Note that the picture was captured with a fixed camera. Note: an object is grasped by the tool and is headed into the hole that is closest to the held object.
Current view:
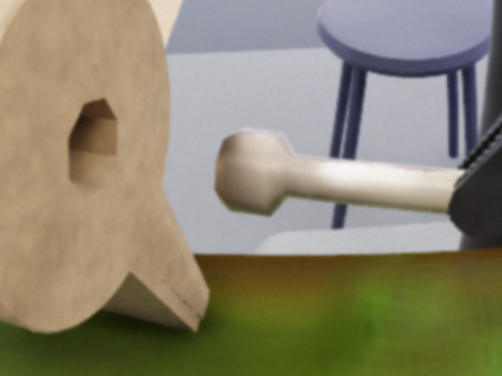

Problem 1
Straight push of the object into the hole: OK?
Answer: Yes. It's lined up and straight, so push it straight in.
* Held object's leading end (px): [226, 168]
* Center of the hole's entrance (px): [94, 147]
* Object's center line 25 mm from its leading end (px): [415, 188]
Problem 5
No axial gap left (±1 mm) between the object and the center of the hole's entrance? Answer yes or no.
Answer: No
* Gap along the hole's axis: 20.2 mm
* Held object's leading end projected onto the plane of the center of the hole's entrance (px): [94, 149]
